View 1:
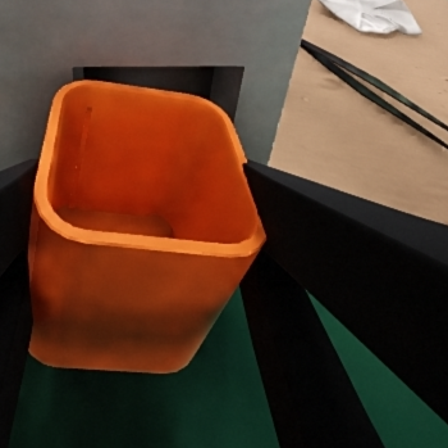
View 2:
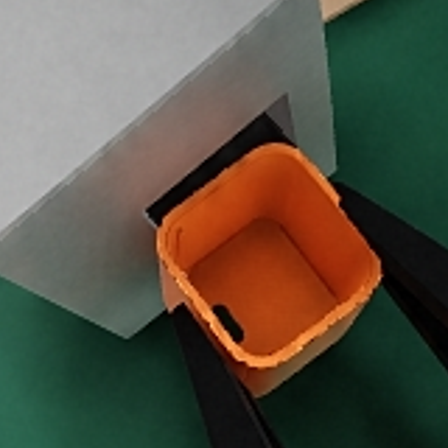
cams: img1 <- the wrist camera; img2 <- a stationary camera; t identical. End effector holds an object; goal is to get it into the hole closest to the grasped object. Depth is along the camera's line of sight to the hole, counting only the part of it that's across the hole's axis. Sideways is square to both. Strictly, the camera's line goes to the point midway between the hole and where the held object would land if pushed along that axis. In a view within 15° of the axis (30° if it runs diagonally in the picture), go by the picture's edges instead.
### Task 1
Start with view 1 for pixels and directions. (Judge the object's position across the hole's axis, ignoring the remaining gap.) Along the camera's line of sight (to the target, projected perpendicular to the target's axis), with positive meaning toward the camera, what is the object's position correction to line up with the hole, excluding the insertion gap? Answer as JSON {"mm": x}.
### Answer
{"mm": 1.4}

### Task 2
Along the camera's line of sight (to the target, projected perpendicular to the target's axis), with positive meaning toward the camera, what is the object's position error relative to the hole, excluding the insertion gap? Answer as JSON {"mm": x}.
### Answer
{"mm": -1.4}

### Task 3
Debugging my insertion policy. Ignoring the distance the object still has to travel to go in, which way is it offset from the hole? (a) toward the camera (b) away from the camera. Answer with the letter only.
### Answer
b

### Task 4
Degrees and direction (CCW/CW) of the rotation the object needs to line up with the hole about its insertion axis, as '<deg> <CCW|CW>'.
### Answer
11 CCW

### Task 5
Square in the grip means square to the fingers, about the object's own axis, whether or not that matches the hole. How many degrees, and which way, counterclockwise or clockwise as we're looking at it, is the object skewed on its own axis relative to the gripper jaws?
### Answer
11 degrees clockwise

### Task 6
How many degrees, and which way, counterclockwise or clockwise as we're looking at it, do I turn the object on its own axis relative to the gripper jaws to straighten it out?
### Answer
11 degrees counterclockwise

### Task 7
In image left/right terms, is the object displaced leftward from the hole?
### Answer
Yes

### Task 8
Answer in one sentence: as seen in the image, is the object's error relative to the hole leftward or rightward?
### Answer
Its error is leftward.

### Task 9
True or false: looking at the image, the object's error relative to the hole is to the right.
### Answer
False
